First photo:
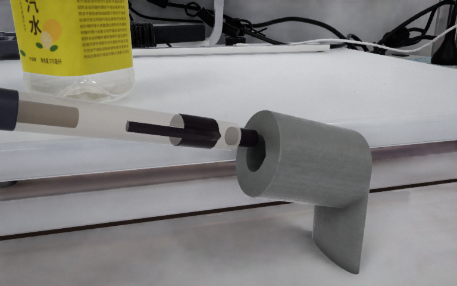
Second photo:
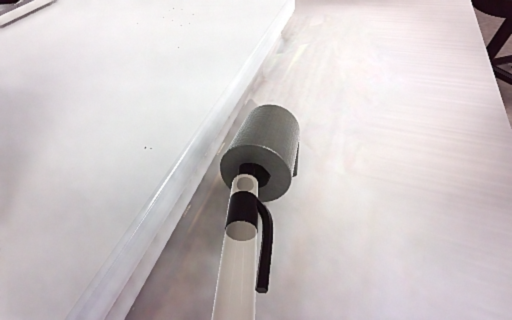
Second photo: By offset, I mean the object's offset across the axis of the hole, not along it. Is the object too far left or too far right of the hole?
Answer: left
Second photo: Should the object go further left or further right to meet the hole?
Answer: right
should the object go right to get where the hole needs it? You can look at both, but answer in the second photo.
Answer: yes
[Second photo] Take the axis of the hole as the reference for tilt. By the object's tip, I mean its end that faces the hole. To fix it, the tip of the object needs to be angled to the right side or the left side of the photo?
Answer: It needs to be angled to the right side.
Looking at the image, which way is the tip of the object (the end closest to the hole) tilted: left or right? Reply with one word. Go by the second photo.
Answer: left
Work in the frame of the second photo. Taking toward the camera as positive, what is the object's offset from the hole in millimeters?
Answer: 3.4 mm
